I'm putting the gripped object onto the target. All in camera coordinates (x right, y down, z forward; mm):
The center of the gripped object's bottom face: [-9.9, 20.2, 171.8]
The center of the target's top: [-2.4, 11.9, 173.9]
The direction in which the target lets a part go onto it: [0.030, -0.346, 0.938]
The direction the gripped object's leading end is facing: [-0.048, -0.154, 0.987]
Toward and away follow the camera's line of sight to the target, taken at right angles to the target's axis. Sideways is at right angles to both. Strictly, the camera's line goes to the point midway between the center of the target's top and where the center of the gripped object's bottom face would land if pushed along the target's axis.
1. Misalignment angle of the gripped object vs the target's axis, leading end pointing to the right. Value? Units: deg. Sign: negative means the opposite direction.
-3
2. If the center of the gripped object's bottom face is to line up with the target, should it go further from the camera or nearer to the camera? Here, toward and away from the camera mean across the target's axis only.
nearer
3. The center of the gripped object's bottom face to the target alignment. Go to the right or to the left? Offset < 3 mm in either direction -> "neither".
right
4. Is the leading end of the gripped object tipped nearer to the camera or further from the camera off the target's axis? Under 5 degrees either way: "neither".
further
